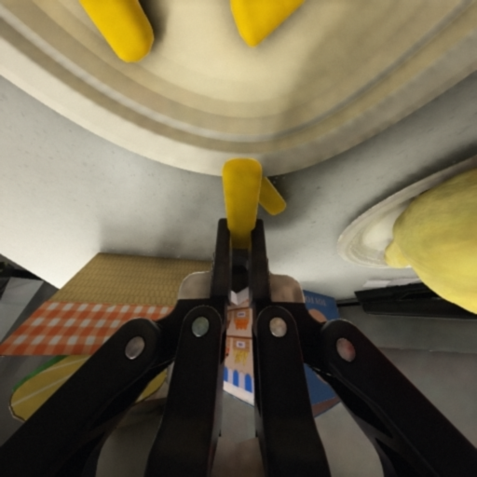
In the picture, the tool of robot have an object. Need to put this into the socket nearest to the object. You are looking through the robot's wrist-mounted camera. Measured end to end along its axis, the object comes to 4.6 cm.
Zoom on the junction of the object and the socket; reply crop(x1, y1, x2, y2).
crop(170, 180, 290, 300)
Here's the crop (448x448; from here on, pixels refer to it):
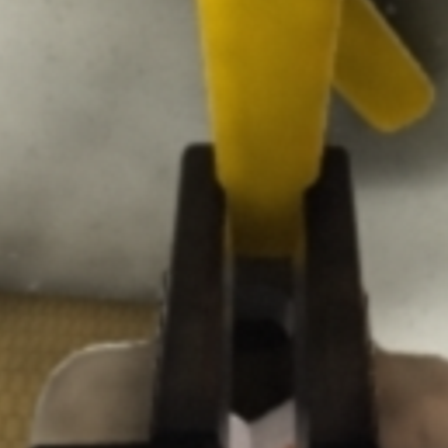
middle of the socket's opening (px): [249, 316]
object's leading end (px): [267, 237]
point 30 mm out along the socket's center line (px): [242, 212]
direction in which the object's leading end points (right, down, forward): [0.01, 0.55, 0.83]
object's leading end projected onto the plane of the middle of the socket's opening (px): [266, 270]
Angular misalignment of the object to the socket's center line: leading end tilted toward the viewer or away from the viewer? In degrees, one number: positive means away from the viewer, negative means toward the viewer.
-1
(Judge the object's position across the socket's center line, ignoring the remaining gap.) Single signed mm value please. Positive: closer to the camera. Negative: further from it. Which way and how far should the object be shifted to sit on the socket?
8.0
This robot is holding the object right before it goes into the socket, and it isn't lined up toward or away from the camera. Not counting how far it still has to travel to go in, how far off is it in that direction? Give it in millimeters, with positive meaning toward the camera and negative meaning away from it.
-8.0 mm
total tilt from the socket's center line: 1°
